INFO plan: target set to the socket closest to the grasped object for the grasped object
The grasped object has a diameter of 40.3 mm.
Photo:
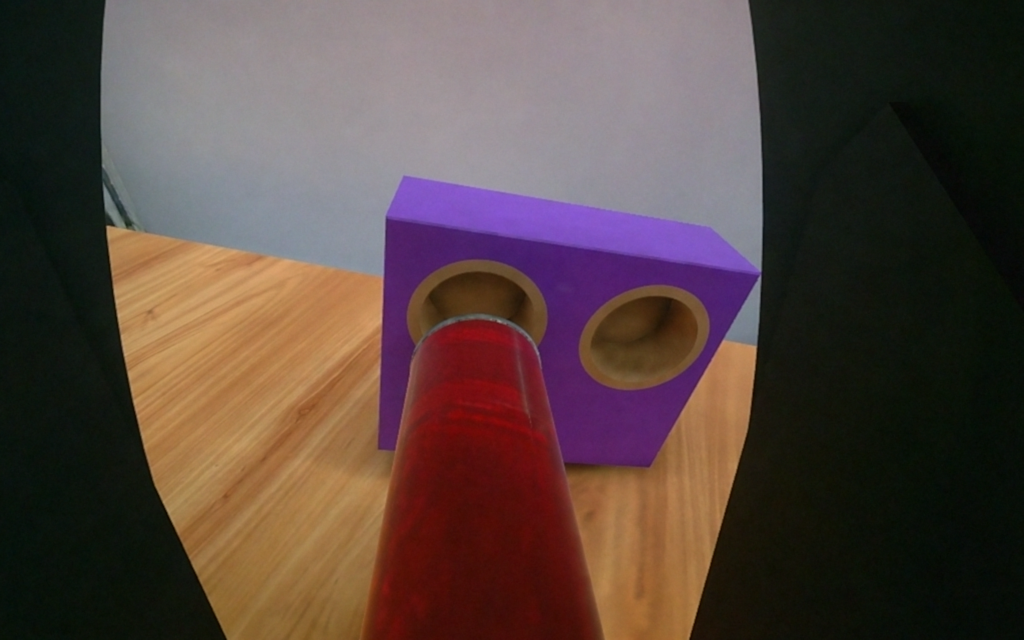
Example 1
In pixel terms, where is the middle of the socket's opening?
(478, 322)
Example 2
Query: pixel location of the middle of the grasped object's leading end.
(476, 369)
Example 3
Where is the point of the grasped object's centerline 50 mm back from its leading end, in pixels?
(479, 508)
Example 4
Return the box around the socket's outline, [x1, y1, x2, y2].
[419, 271, 535, 366]
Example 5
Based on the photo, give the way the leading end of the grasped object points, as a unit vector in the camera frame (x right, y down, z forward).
[-0.08, -0.50, 0.86]
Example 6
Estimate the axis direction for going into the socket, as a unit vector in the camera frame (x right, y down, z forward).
[-0.07, -0.57, 0.82]
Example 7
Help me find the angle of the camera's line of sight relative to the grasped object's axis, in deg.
37°
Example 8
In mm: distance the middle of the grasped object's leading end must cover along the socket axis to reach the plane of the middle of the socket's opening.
25 mm
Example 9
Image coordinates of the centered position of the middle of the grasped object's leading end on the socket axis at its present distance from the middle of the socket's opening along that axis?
(478, 367)
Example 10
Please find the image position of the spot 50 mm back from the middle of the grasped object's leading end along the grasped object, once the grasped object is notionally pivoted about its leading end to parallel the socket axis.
(477, 519)
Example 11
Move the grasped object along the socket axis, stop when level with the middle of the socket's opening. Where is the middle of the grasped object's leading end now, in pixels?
(476, 324)
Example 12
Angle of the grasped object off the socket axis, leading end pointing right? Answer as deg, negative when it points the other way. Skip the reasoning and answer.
-1
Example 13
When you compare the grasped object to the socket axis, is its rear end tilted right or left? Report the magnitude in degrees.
right, 1°
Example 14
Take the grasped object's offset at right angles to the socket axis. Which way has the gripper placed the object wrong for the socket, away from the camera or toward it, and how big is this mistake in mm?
Away from the camera, 1 mm.
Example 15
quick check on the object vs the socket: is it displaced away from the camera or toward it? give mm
away from the camera, 1 mm
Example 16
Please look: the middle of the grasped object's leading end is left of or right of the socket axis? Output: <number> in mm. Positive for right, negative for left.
-1
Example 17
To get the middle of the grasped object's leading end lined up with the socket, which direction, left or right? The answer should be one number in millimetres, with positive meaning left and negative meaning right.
-1
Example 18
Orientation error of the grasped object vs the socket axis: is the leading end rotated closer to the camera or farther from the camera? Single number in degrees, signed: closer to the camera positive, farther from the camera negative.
-4
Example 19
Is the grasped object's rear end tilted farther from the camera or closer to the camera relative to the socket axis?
closer
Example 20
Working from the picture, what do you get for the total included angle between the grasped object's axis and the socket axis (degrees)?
4°
